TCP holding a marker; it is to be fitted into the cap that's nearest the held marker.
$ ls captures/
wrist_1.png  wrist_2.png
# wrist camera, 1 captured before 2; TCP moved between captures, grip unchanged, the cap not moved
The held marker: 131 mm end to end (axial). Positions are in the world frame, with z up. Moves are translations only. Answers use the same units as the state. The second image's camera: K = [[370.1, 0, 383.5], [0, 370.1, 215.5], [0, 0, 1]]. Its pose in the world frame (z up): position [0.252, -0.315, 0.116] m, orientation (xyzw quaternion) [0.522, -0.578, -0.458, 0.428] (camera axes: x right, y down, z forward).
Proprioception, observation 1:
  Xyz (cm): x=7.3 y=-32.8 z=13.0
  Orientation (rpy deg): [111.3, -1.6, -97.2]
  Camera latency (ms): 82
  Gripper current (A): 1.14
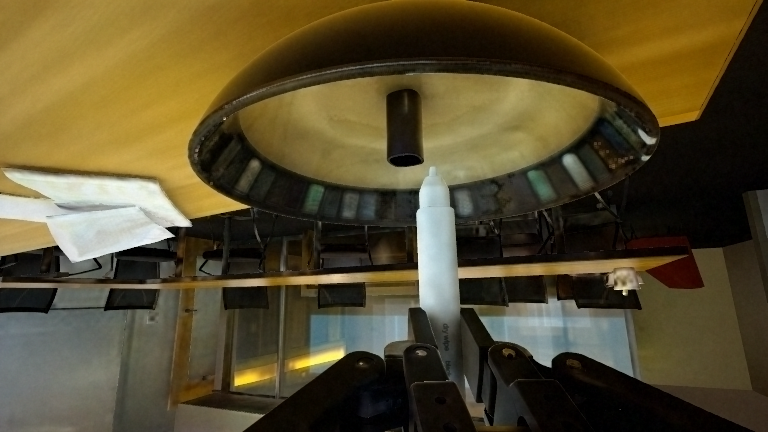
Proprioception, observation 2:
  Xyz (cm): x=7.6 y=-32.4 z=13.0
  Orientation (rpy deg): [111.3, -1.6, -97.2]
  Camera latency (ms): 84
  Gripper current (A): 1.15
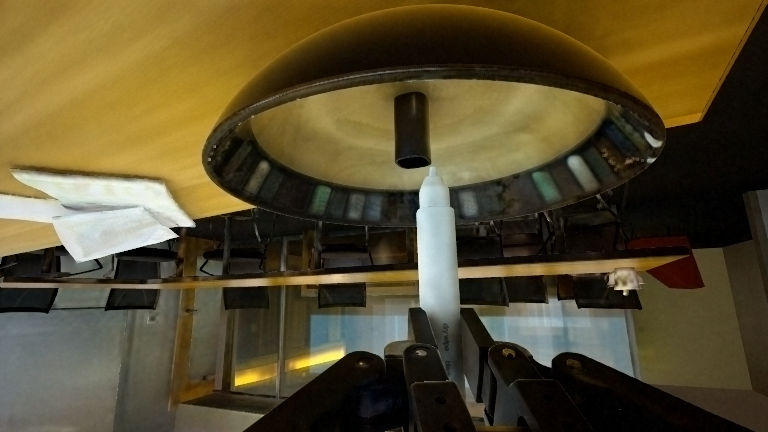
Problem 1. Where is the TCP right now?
x=7.6 y=-32.4 z=13.0

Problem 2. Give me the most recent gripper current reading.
1.15 A
